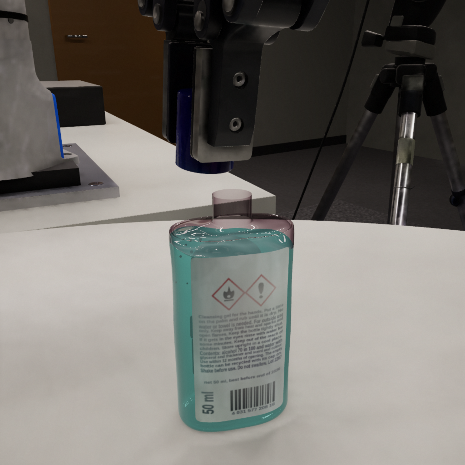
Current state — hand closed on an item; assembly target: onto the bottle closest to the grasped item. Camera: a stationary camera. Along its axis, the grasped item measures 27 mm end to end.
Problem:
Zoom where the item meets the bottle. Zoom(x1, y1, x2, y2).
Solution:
zoom(130, 120, 300, 290)
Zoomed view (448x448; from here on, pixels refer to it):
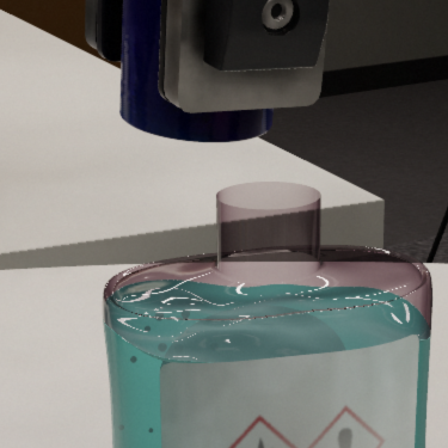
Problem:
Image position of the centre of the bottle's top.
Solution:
(270, 264)
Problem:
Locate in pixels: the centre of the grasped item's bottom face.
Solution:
(196, 119)
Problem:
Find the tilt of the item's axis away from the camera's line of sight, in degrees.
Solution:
73
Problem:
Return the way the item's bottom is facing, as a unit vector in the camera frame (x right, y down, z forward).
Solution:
[-0.10, 0.90, 0.42]
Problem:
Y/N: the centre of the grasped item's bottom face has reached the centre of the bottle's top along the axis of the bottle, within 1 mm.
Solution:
no
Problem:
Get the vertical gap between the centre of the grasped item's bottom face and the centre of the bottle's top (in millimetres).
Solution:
20.3
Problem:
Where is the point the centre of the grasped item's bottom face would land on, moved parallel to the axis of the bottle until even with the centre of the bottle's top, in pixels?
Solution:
(199, 251)
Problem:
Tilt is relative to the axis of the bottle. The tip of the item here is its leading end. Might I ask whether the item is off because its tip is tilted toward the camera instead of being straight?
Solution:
No
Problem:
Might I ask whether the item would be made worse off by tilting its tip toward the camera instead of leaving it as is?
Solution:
No
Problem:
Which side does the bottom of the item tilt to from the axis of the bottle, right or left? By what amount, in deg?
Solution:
6 degrees left
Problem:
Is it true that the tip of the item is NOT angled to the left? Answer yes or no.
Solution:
no
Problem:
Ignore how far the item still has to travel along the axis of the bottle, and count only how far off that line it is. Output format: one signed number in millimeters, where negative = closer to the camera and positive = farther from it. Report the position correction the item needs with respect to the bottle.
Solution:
-6.7
